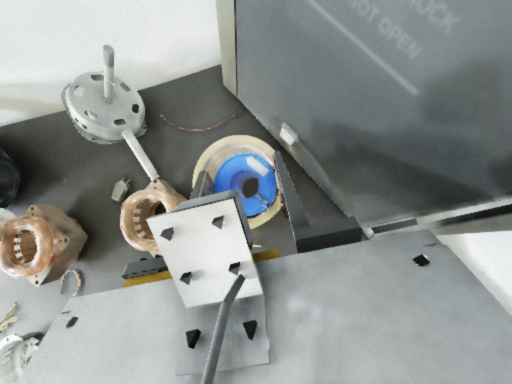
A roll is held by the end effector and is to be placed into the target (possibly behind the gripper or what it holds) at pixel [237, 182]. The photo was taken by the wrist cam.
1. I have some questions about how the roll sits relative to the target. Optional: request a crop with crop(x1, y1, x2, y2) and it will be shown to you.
crop(170, 90, 390, 310)
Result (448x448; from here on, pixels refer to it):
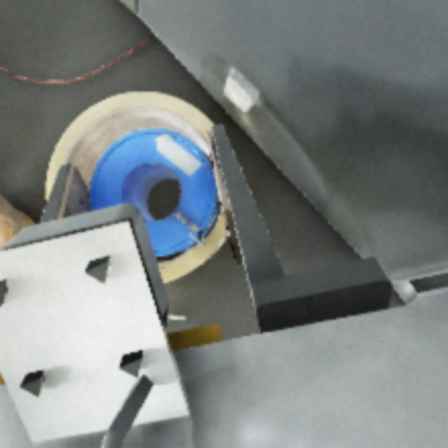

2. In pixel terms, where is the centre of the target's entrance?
[137, 187]

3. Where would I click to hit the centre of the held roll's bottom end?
[170, 201]

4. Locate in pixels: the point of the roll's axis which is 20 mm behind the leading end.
[162, 197]

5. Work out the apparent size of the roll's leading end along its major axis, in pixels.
102 px

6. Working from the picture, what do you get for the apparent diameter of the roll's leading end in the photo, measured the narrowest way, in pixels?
100 px

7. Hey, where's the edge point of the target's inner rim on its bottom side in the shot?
[137, 268]

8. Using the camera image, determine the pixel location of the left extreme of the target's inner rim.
[61, 188]

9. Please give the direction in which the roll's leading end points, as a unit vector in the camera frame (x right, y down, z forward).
[0.15, 0.07, 0.99]

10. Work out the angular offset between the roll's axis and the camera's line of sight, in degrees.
11°

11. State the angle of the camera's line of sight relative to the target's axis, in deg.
16°

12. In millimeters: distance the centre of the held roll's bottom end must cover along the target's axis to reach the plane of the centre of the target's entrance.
Unclear at this size: about 0 to 16 mm. A closer look would settle it.

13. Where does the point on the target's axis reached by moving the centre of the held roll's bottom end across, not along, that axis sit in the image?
[136, 187]

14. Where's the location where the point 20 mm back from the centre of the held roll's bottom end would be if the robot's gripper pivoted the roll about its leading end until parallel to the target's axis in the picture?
[162, 198]

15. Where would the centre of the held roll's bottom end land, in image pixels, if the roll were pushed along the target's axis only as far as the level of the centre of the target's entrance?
[170, 201]

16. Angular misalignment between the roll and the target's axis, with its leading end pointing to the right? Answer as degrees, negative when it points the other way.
-1

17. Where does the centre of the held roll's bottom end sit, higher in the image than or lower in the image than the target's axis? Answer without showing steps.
Lower

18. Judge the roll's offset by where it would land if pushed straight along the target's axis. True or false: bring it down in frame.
False
